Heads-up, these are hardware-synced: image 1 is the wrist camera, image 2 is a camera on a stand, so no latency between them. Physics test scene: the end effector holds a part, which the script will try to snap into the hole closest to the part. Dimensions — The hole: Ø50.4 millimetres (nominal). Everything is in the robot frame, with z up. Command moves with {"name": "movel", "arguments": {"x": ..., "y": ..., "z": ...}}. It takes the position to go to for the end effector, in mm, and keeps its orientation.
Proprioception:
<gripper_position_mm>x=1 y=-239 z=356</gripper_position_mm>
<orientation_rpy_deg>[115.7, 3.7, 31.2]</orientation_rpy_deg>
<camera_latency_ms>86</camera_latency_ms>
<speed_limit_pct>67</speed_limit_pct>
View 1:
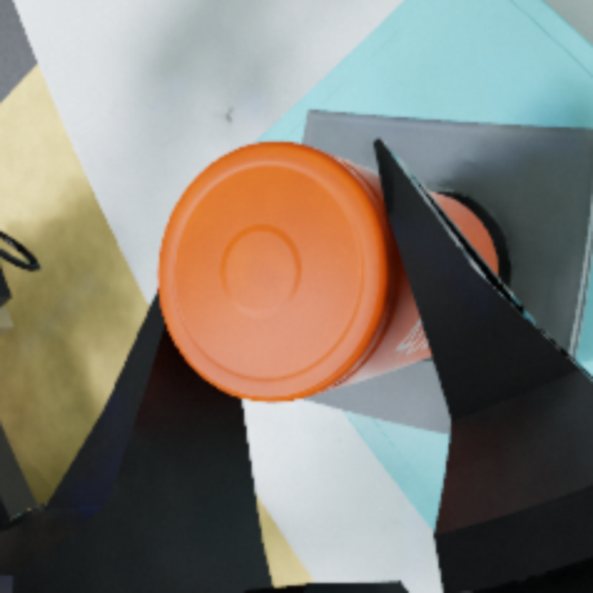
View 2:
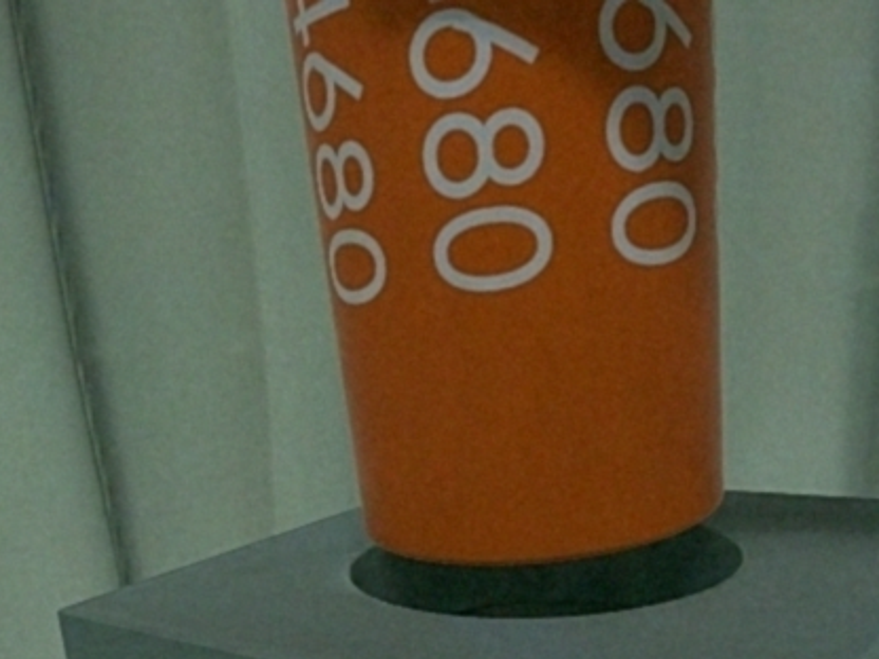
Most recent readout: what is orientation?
[115.7, 3.7, 31.2]
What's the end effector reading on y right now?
-239
